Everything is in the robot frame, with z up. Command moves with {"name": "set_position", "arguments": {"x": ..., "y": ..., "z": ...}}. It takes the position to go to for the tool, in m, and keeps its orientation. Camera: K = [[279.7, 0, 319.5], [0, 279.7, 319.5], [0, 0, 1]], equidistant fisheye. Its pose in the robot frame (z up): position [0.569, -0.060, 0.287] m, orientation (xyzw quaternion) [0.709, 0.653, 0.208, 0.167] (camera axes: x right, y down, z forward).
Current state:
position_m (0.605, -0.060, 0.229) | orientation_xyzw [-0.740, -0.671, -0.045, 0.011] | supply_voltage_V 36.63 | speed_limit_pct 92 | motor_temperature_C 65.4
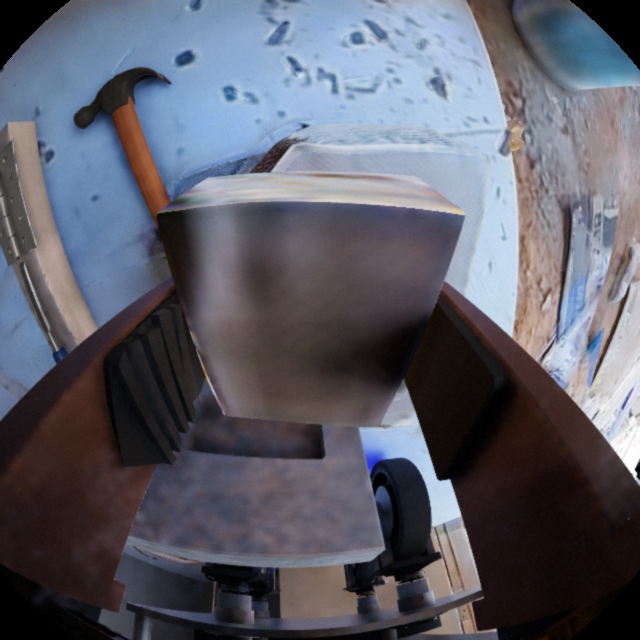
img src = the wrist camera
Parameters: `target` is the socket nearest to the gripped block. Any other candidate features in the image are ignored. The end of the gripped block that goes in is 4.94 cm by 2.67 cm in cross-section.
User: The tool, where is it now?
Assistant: (0.605, -0.060, 0.229)

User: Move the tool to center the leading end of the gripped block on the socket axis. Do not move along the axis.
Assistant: {"name": "set_position", "arguments": {"x": 0.603, "y": -0.079, "z": 0.225}}

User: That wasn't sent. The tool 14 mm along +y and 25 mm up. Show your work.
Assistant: Now at (0.605, -0.060, 0.229)
Move by (0.000, 0.014, 0.025)
x: 0.605 + 0.000 = 0.605
y: -0.060 + 0.014 = -0.046
z: 0.229 + 0.025 = 0.254
So: {"name": "set_position", "arguments": {"x": 0.605, "y": -0.046, "z": 0.254}}
